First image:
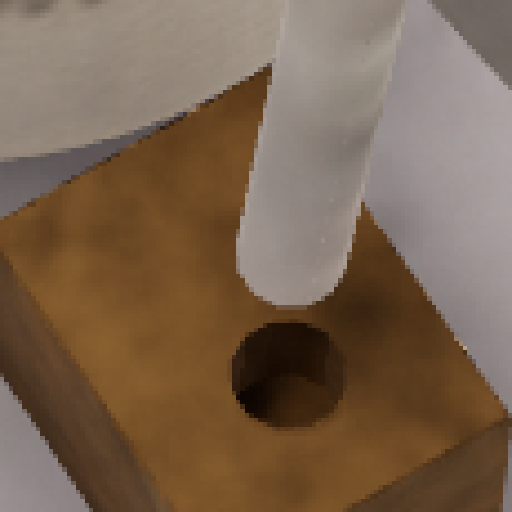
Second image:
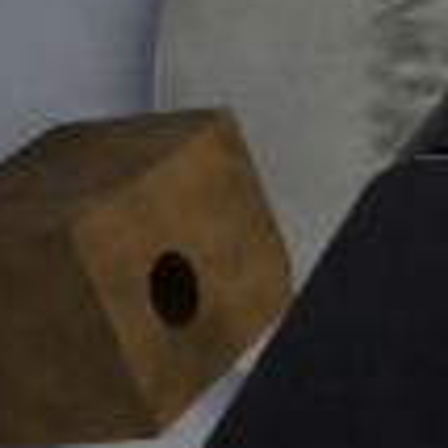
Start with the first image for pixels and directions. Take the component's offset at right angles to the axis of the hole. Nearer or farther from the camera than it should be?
farther

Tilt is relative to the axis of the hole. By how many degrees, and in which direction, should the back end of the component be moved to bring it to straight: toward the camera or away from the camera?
3°, away from the camera

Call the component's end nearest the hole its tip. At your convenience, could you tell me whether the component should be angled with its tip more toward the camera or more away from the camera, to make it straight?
Toward

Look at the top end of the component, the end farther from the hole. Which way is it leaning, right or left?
Right

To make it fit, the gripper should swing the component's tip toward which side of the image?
Right

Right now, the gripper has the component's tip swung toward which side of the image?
Left
